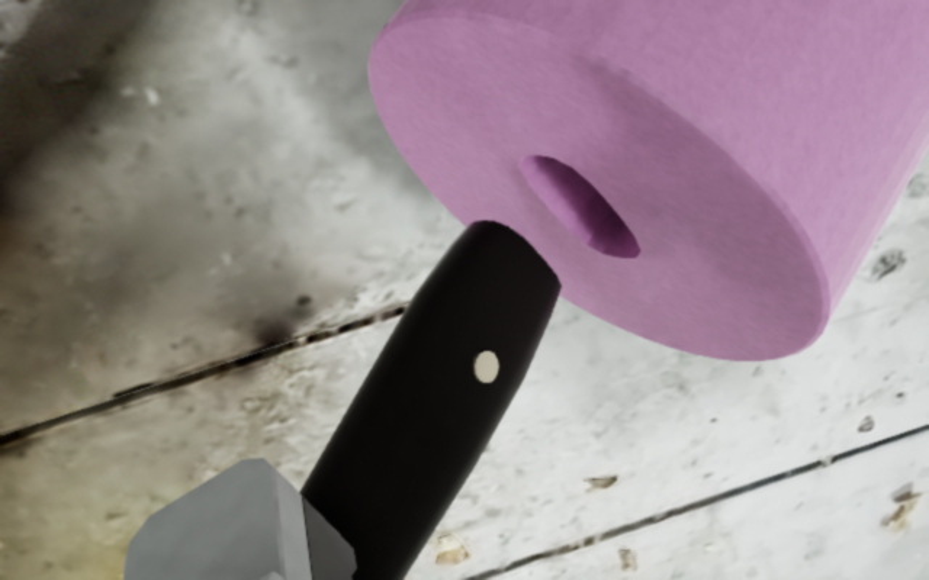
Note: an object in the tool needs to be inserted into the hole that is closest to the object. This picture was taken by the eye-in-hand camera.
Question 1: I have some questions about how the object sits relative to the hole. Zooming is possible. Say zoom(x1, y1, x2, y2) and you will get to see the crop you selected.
zoom(250, 20, 810, 580)
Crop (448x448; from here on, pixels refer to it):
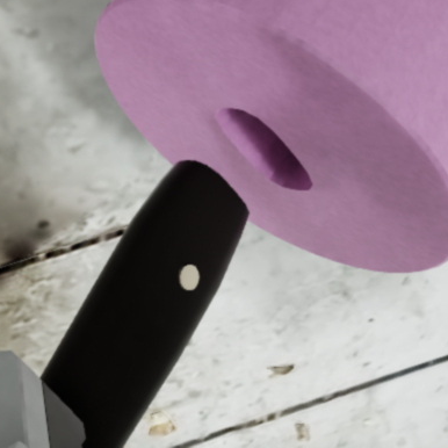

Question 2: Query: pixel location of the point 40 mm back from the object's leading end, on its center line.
[94, 383]

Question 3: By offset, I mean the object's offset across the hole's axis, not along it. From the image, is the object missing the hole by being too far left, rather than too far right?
Yes

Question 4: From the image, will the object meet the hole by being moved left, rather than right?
No

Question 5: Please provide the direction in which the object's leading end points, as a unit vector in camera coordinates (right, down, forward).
[0.48, -0.75, 0.46]

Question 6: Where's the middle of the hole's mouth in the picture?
[263, 150]

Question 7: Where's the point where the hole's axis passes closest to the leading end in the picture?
[235, 192]

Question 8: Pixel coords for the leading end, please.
[219, 185]

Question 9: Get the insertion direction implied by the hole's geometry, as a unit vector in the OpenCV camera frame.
[0.55, -0.78, 0.29]

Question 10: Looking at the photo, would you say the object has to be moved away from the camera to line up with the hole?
No

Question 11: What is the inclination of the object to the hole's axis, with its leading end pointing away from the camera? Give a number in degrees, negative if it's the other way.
10

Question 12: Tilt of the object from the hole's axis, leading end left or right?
Left
